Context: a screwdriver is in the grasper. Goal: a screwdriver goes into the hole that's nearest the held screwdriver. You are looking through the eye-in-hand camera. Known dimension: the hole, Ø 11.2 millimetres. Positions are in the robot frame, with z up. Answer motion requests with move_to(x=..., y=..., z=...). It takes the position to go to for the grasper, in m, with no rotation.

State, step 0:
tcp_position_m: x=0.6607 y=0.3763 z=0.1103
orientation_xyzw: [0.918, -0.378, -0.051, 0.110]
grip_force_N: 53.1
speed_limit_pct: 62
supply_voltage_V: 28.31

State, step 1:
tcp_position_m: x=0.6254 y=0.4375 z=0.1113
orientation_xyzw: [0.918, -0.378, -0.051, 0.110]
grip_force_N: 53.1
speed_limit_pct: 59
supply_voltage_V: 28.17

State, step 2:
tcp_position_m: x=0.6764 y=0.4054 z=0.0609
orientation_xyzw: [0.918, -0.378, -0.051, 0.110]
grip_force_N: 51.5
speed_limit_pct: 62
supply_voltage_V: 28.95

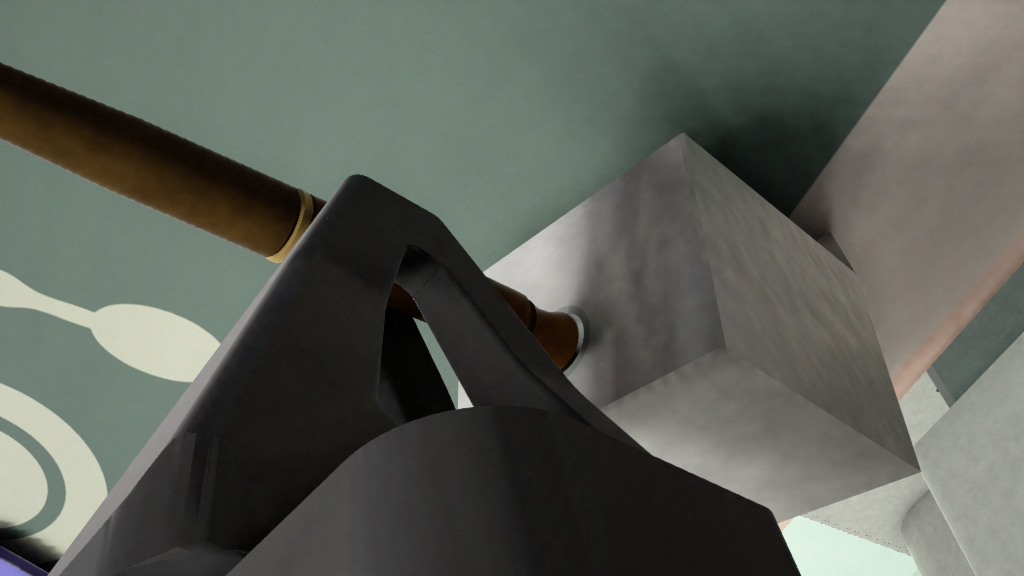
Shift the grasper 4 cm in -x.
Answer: move_to(x=0.6364, y=0.4054, z=0.0609)
